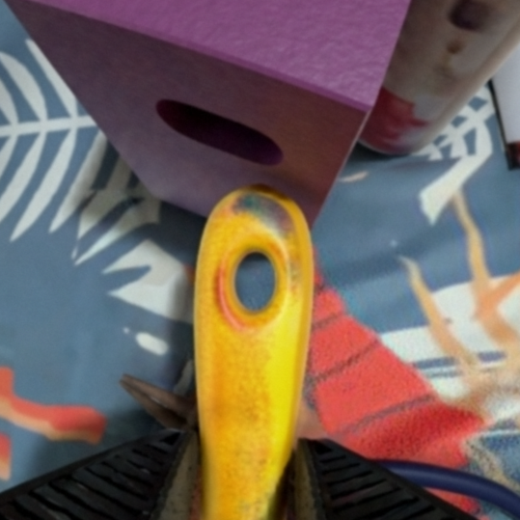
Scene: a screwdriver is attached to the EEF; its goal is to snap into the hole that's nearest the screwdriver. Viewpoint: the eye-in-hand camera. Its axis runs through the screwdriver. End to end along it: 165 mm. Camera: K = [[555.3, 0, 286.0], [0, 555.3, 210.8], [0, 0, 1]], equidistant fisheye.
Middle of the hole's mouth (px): [218, 134]
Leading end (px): [260, 183]
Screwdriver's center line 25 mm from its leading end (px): [251, 335]
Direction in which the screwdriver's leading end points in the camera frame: [0.05, -0.99, 0.12]
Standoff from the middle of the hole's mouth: 2.0 mm
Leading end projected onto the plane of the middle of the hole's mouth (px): [264, 172]
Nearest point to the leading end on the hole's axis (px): [213, 145]
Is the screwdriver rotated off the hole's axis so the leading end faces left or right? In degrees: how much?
18° left
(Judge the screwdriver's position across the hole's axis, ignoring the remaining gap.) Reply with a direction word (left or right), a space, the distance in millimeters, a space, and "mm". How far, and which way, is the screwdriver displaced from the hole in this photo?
right 9.0 mm
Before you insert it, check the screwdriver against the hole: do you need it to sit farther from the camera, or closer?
Closer
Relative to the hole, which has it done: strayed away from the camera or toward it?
away
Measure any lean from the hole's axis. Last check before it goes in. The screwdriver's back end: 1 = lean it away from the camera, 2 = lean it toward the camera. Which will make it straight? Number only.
2
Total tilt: 19°
